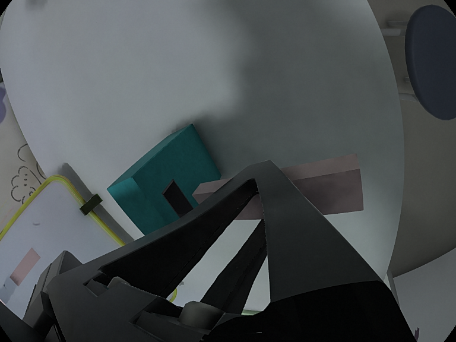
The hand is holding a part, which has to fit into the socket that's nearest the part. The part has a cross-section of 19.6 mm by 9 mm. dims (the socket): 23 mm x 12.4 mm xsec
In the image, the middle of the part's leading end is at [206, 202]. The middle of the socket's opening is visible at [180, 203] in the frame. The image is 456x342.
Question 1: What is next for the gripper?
Swing the part's back end 6 deg toward the top of the picture and 13 deg away from the viewer, pivoting on its leading end. Shift the part 3 mm toward the top of the picture and 7 mm toward the viewer. Then guide it straight in.

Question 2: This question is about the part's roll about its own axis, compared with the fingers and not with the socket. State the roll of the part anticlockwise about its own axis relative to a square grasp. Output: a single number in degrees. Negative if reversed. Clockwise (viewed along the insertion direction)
1

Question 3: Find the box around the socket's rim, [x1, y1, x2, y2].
[163, 180, 194, 226]

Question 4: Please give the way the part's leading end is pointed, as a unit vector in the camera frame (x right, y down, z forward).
[-0.78, 0.17, 0.61]

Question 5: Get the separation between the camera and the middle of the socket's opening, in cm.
10.5 cm

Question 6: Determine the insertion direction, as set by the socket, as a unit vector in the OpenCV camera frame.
[-0.87, 0.27, 0.41]

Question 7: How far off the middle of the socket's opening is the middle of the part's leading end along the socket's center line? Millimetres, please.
12 mm

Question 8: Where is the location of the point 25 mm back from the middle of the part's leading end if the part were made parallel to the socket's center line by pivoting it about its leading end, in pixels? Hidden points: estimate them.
[248, 191]

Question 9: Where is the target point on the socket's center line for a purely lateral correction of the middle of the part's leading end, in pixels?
[197, 199]
